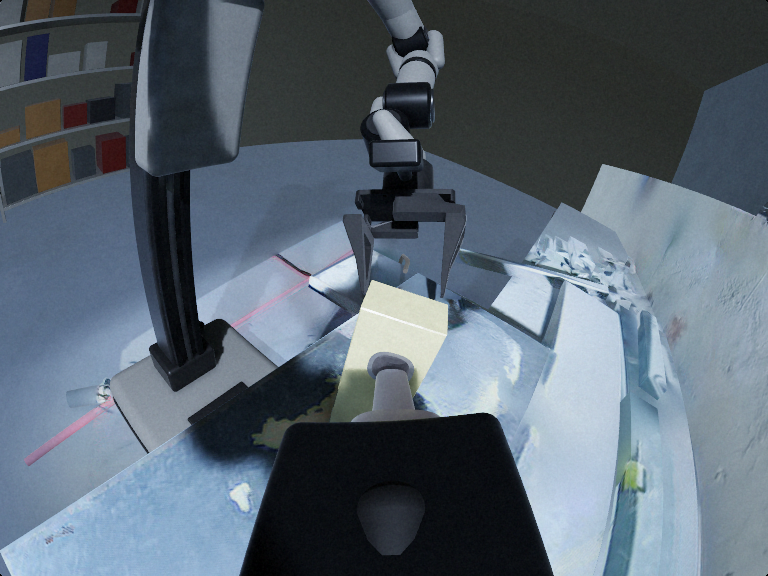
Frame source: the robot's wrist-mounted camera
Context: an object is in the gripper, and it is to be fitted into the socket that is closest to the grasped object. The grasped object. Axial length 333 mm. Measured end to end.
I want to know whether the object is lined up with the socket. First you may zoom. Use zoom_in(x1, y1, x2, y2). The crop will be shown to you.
zoom_in(340, 330, 440, 430)
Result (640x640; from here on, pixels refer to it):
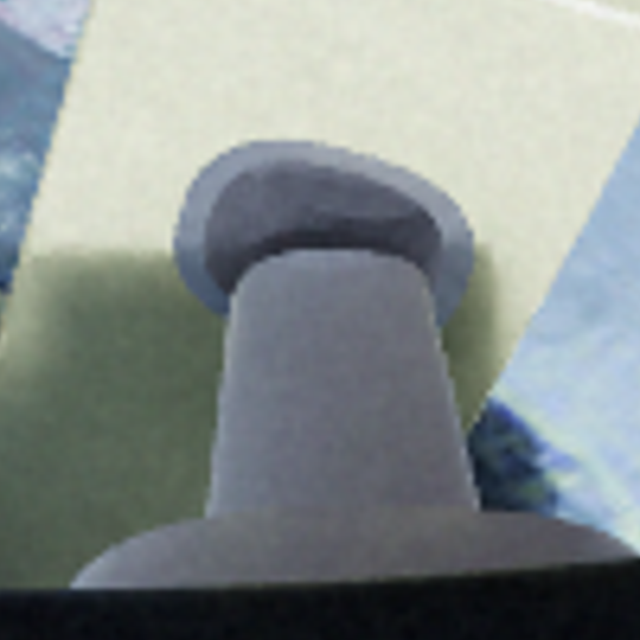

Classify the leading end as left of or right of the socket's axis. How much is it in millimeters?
1 mm right

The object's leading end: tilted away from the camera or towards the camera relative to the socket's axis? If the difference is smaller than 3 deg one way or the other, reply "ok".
Towards

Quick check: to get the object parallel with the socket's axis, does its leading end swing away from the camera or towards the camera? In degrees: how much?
12 deg away

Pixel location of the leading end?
[328, 298]

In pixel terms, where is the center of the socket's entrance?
[322, 252]

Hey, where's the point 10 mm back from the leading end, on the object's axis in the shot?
[334, 403]

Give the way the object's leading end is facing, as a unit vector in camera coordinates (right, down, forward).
[-0.04, -0.71, 0.71]

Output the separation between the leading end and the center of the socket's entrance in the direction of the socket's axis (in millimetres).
8

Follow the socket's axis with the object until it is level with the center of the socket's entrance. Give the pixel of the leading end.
[342, 233]

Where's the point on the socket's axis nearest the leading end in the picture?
[307, 317]
